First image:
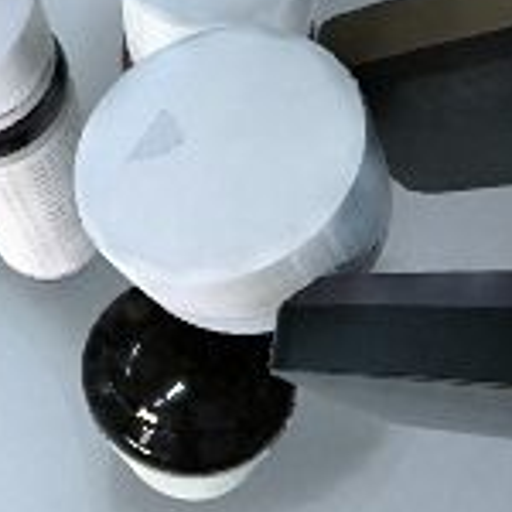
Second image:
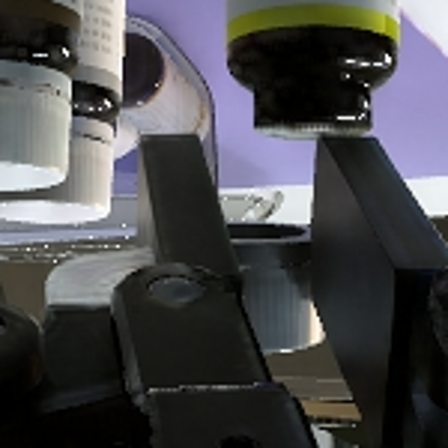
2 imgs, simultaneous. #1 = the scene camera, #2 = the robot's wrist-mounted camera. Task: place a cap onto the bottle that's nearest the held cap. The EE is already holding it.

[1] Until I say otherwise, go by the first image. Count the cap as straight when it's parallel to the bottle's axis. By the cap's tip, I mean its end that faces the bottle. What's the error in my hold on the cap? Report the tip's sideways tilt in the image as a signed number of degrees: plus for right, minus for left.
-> 16°
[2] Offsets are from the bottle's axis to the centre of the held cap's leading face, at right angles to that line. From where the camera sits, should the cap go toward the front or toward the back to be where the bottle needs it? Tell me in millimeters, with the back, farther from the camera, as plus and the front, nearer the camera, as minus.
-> -10 mm
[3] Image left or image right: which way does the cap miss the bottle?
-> Image right
